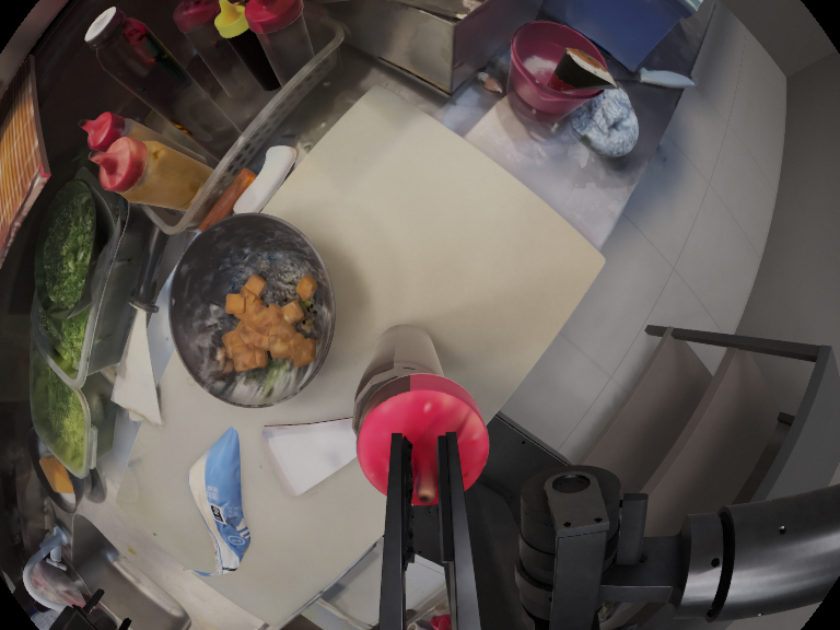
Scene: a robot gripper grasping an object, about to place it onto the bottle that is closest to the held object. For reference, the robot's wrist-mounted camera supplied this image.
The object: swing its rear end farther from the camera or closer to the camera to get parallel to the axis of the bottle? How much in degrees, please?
0 deg
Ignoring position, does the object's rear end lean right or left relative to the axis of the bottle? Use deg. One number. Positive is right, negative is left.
0
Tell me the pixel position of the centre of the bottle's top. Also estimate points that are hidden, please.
(402, 423)
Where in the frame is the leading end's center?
(421, 433)
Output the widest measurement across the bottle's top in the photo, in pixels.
101 px
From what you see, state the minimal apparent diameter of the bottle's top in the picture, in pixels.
92 px
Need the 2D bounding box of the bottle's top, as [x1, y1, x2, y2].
[351, 374, 452, 467]
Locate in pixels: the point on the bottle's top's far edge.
(402, 467)
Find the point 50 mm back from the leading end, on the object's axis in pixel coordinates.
(425, 485)
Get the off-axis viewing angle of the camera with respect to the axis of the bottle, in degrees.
21 deg
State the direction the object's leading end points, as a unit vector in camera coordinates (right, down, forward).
[-0.02, -0.05, 1.00]
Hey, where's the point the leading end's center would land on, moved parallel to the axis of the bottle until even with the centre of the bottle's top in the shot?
(420, 421)
